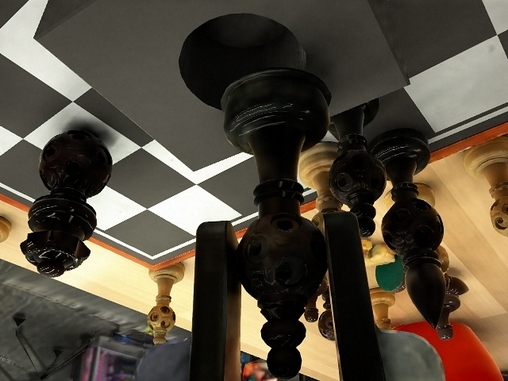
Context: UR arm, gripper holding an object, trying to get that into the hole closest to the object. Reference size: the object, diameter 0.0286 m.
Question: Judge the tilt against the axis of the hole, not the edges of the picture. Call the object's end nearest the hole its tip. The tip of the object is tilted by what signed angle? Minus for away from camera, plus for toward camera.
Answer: +11°

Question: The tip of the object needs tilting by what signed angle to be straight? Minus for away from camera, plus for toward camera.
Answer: -11°

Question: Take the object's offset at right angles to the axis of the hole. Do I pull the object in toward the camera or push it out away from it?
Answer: Pull it in toward the camera, 1.1 mm.

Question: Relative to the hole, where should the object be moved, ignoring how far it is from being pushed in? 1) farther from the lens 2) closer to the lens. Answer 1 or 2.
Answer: 2

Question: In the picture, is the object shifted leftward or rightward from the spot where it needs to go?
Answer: It's shifted rightward.
